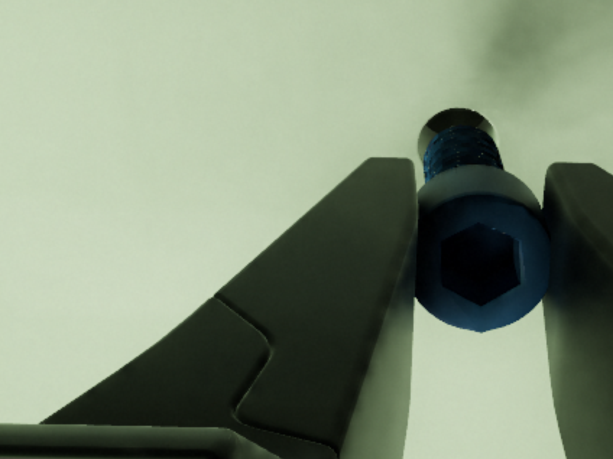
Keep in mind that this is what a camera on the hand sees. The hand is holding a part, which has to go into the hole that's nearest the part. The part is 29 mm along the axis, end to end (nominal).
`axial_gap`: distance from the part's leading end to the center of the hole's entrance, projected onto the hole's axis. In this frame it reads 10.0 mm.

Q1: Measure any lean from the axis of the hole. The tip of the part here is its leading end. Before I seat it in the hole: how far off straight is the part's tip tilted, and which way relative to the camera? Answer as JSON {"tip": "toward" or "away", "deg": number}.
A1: {"tip": "away", "deg": 5}

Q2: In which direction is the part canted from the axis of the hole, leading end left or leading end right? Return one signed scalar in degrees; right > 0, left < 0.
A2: -1

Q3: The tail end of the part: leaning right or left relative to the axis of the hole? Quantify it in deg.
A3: right, 1°

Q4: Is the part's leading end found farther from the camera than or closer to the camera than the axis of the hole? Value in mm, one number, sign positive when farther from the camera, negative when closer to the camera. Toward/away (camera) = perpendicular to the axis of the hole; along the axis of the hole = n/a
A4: -2.4

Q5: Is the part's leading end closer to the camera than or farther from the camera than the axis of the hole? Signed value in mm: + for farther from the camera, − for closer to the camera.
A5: -2.4

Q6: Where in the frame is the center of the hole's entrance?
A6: (458, 145)

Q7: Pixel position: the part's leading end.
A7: (461, 160)

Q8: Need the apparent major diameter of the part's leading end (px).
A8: 78 px

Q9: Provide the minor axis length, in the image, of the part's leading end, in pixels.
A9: 73 px

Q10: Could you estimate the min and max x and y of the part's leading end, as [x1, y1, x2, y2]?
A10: [422, 123, 500, 196]

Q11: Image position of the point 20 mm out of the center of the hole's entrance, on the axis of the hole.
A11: (467, 221)

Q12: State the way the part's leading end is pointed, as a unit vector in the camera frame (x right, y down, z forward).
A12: [0.01, -0.27, 0.96]

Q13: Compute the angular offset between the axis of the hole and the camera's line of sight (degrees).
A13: 22°

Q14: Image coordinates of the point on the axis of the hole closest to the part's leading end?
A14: (462, 181)

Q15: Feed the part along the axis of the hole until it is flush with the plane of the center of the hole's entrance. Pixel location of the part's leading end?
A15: (457, 125)
